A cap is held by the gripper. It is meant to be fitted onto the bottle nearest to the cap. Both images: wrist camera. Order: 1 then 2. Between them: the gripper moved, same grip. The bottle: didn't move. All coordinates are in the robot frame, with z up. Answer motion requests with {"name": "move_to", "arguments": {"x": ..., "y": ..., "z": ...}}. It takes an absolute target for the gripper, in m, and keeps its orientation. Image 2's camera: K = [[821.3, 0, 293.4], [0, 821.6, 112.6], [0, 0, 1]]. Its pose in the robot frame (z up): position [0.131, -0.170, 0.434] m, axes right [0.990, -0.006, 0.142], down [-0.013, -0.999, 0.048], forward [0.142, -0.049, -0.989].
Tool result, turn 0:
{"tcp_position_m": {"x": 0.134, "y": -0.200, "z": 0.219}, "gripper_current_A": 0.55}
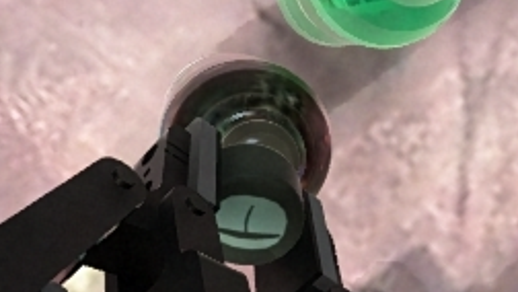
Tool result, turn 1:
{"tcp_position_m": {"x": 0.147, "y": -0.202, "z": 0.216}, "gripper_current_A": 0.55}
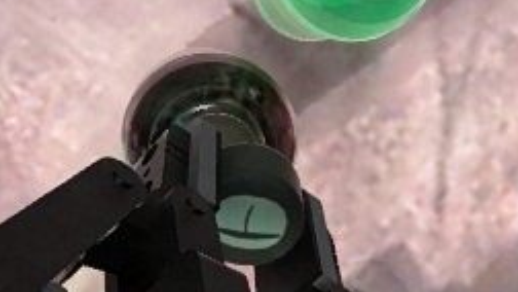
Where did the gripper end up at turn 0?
{"x": 0.134, "y": -0.200, "z": 0.219}
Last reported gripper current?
0.55 A
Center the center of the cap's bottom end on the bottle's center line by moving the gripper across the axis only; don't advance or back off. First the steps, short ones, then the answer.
Now at {"x": 0.147, "y": -0.202, "z": 0.216}
Move by {"x": -0.006, "y": 0.005, "z": 0.000}
x: 0.147 - 0.006 = 0.141
y: -0.202 + 0.005 = -0.197
z: 0.216 + 0.000 = 0.216
Answer: {"name": "move_to", "arguments": {"x": 0.141, "y": -0.197, "z": 0.216}}
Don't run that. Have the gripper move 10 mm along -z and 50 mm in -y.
{"name": "move_to", "arguments": {"x": 0.147, "y": -0.252, "z": 0.206}}
